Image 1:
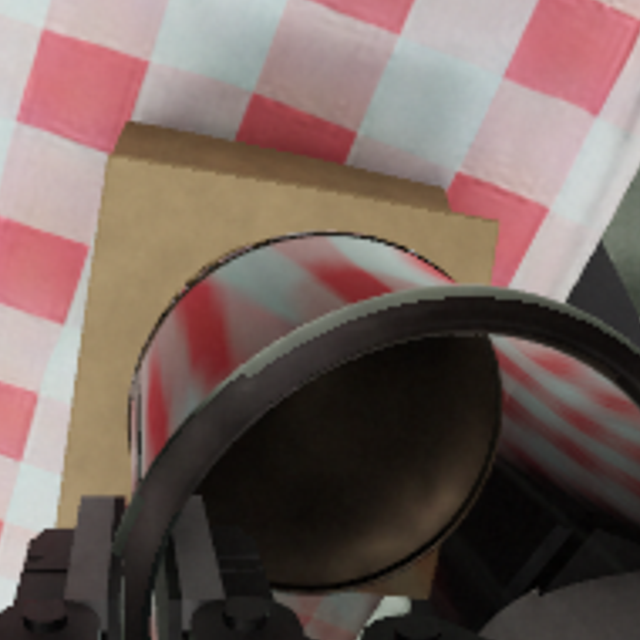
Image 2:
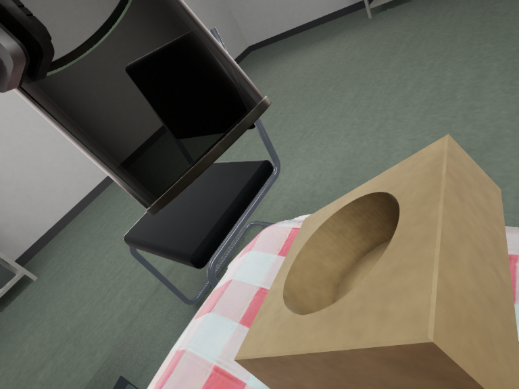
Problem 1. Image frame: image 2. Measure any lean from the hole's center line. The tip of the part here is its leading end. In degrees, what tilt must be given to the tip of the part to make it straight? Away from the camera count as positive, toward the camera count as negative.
-5°

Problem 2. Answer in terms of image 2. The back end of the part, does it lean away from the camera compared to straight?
No

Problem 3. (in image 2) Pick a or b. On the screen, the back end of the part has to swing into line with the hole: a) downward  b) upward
a

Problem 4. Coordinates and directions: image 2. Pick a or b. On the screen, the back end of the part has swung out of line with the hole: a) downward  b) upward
b

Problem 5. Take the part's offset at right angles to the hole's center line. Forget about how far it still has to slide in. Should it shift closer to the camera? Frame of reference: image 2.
No

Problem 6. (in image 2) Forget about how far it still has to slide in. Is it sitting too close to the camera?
Yes

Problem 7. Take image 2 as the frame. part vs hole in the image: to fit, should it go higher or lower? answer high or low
high

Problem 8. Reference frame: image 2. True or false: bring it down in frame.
False
